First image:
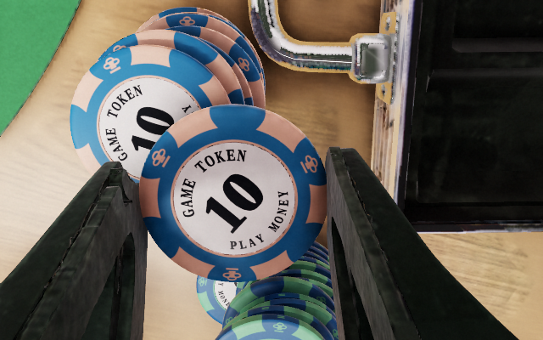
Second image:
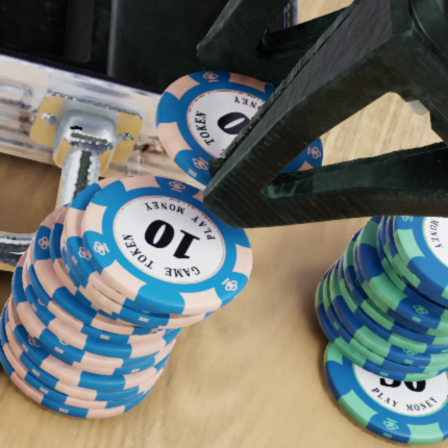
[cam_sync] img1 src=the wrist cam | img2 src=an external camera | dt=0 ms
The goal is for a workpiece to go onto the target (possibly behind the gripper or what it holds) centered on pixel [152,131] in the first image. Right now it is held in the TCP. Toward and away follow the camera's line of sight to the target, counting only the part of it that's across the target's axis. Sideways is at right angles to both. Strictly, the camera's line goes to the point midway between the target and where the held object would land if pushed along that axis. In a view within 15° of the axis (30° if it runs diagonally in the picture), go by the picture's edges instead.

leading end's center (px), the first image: [235, 195]
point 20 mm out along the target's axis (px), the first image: [127, 155]
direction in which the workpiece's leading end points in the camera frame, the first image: [-0.04, -0.32, 0.95]
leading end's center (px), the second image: [237, 140]
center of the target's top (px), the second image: [170, 238]
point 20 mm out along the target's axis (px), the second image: [197, 179]
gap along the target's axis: 15 mm
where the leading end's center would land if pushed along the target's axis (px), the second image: [216, 185]
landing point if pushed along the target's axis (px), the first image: [239, 172]
